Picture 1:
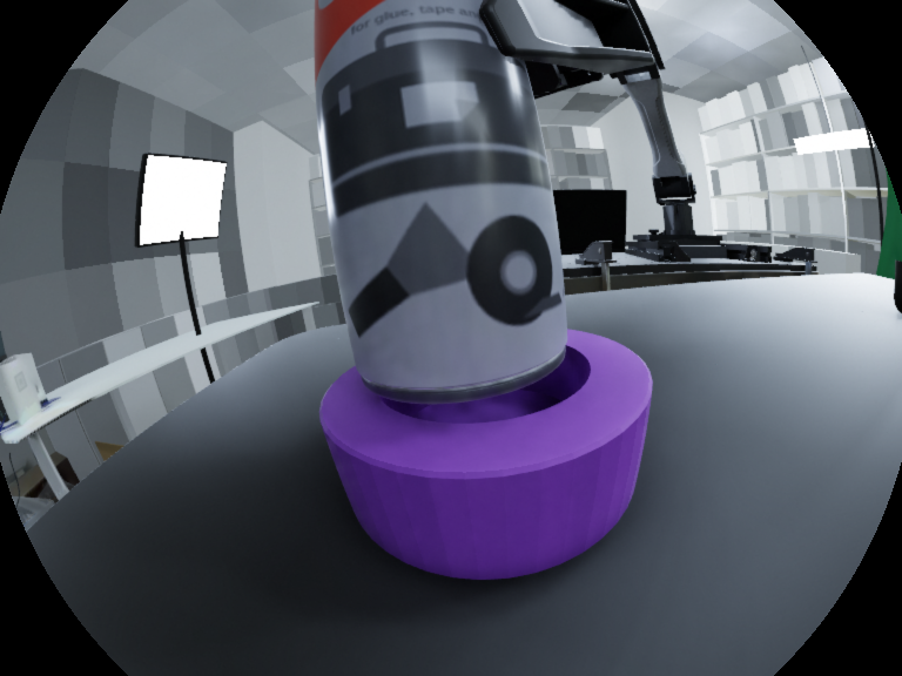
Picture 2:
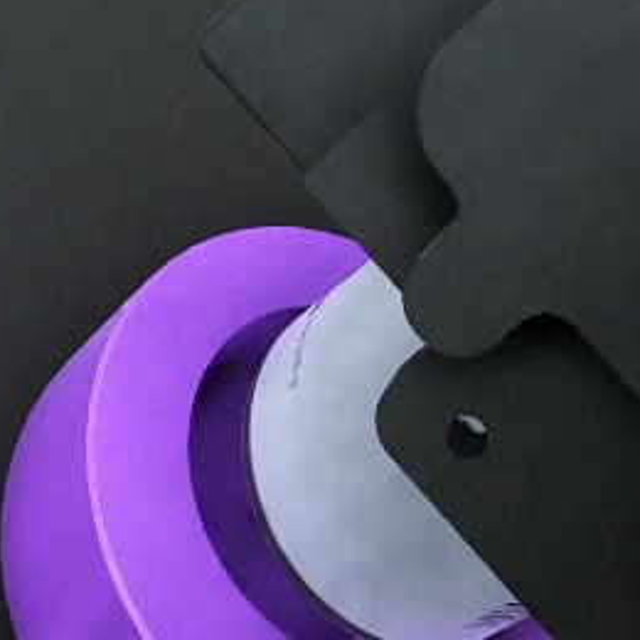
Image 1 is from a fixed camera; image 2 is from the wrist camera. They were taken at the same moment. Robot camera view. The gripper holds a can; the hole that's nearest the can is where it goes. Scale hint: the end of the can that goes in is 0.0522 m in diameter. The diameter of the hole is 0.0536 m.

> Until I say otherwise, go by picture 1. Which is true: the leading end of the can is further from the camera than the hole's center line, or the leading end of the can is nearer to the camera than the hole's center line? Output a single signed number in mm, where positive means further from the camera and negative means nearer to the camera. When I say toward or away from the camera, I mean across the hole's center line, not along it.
0.5

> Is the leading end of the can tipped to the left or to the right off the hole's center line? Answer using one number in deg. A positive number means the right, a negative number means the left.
1

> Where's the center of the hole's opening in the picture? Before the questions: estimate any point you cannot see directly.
(482, 367)

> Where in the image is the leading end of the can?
(462, 358)

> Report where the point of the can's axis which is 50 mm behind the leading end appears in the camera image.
(432, 158)

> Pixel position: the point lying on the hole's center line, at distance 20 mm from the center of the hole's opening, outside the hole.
(474, 289)

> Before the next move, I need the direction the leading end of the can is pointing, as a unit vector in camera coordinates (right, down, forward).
[0.15, 0.96, 0.25]

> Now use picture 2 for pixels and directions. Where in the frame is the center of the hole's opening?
(352, 472)

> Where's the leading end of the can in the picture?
(390, 471)

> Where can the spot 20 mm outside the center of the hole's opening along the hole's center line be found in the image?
(430, 415)

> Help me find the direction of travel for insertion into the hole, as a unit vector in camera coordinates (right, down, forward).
[-0.60, 0.58, 0.55]

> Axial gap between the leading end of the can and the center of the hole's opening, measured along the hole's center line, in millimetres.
3.0 mm

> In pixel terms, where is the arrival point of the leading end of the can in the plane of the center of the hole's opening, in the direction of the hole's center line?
(379, 479)

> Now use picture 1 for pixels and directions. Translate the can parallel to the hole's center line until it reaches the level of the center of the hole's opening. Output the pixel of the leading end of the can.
(464, 369)
